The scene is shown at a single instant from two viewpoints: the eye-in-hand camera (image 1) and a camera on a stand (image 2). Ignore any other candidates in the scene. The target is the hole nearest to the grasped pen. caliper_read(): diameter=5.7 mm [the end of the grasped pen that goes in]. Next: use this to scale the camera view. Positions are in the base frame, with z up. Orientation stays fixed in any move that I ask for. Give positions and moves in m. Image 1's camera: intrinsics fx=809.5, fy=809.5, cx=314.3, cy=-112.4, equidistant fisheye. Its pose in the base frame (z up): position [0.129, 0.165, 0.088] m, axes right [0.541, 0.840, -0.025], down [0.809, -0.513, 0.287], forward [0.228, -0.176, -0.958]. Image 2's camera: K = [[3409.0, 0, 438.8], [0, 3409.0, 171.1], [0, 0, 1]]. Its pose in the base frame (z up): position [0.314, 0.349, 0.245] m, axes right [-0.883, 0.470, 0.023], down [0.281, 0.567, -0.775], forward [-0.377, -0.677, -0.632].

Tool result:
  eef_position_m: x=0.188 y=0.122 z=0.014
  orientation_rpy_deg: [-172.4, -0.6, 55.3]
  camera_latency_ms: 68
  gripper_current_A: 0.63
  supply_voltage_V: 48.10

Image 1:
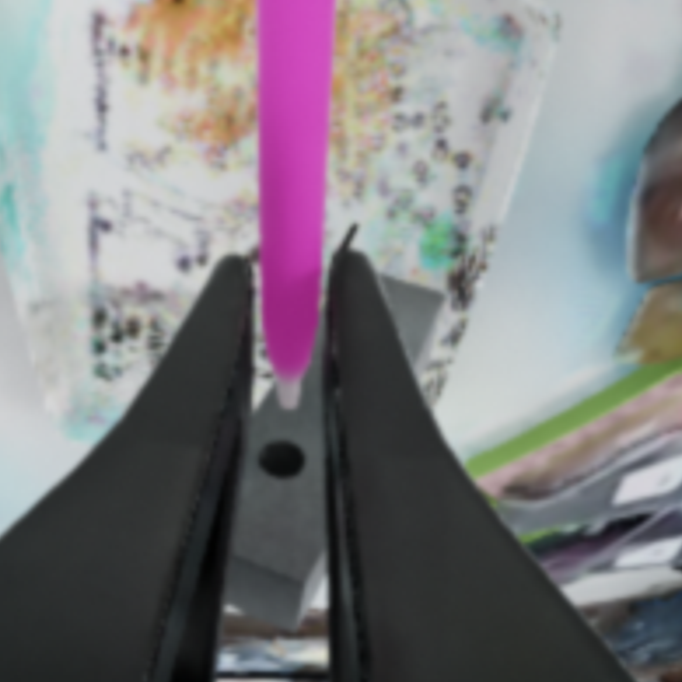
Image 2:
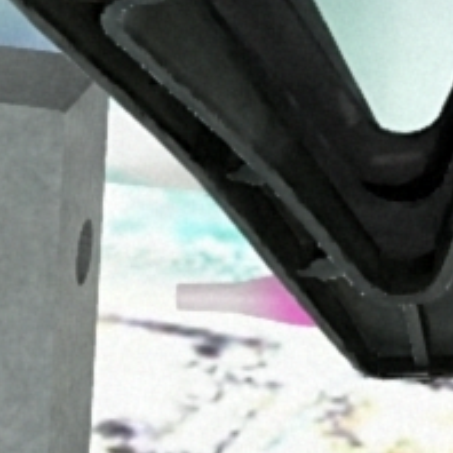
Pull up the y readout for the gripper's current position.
0.122 m
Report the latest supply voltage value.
48.10 V
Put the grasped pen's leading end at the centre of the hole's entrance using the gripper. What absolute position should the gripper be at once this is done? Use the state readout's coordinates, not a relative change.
x=0.196 y=0.116 z=0.018
